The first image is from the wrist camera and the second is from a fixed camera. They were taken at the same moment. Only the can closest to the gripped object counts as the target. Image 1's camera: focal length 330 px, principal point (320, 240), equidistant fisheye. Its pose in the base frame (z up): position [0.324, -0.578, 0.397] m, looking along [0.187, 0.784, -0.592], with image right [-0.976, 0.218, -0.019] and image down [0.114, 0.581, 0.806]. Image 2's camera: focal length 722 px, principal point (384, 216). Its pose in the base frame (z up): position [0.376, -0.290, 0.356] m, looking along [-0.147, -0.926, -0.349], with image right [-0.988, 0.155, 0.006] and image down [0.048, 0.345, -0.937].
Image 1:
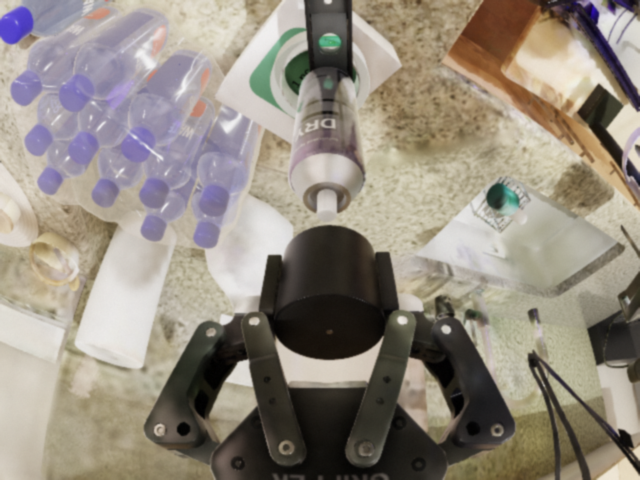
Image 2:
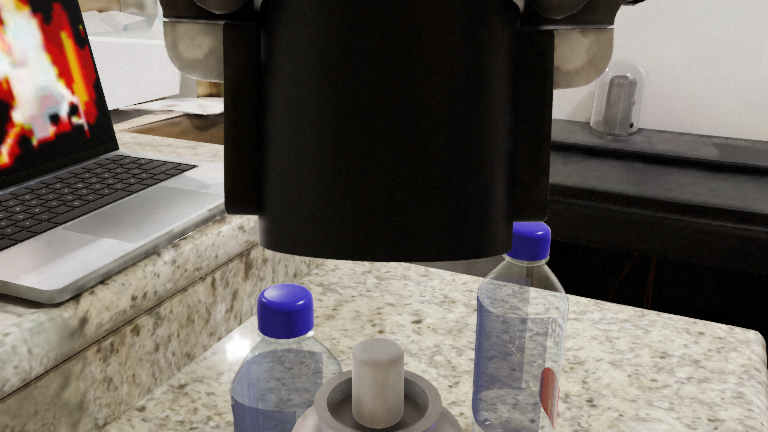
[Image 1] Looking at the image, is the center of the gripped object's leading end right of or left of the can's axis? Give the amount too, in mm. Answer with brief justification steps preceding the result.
Leading end at (329, 262), can at (326, 216)
Gap along the axis ≈ 28.1 mm
Pushed straight on, it lands at (329, 223)
Its miss has a component of 2.8 px right
Scale that way ≈ 1.67 px/mm
Offset = 2.8 / 1.67 = 1.7 mm
Final answer: Right, 1.7 mm
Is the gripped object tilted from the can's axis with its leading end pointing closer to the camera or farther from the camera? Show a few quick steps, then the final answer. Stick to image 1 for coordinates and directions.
If it were straight, the gripped object would be seen about 58° from end-on
It's seen about 42° from end-on
Its rear end leans 58 - 42 = 16° closer to the camera, so its leading end points farther from the camera
Final answer: Farther
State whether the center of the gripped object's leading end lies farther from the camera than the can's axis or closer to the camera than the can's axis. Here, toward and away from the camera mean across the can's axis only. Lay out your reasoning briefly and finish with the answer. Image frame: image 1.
Image 1: leading end at (329, 262), can at (326, 216)
Image 2: leading end at (385, 244), can at (377, 348)
Let g be the gap along the axis, d the offset away from image 1's camera, and s the offset to the right in image 1
s ≈ 1.7 mm
In image 1 it looks 25.4 mm out along the axis: 0.76 g + 0.65 d = 25.4
In image 2 it looks 21.0 mm out along the axis: 0.86 g - 0.51 d - 0.03 s = 21.0
Solving: g = 28.1 mm, d = 6.2 mm
Final answer: Farther
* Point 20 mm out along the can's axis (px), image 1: (326, 244)
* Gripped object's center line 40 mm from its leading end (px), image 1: (329, 319)
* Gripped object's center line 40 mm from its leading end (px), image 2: (389, 46)
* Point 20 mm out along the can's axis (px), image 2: (378, 268)
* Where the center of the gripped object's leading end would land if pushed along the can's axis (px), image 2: (384, 363)
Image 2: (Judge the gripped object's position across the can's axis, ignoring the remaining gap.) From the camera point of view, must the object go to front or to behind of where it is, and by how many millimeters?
To behind, 6.2 mm
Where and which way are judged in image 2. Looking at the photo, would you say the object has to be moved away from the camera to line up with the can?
Yes
